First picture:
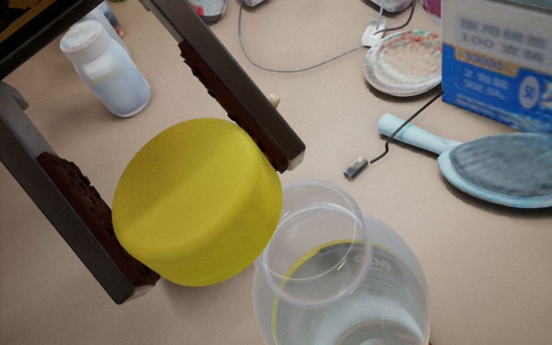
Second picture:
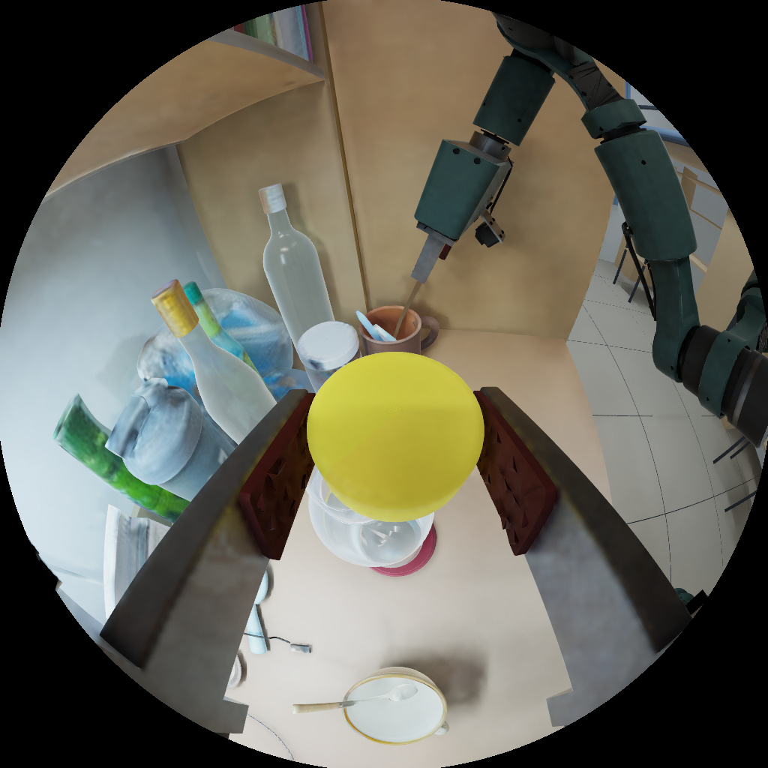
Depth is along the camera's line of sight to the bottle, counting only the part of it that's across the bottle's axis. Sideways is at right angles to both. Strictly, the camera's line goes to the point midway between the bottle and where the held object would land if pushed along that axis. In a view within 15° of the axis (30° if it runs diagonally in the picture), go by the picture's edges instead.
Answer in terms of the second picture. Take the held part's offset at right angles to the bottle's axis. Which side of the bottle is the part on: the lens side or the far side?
the lens side

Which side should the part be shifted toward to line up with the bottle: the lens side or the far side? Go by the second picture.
the far side

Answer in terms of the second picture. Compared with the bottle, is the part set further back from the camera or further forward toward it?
Further forward

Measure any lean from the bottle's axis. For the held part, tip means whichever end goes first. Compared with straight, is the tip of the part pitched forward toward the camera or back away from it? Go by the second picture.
The tip is pitched back away from the camera.

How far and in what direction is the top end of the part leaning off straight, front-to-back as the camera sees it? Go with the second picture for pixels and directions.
3° toward the camera

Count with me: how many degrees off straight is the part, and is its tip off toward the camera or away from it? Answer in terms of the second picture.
3 degrees, away from the camera.

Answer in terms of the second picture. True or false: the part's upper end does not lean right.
false

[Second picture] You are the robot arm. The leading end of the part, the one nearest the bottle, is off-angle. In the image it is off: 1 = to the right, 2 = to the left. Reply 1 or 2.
2

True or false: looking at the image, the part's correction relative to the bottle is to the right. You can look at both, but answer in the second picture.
False
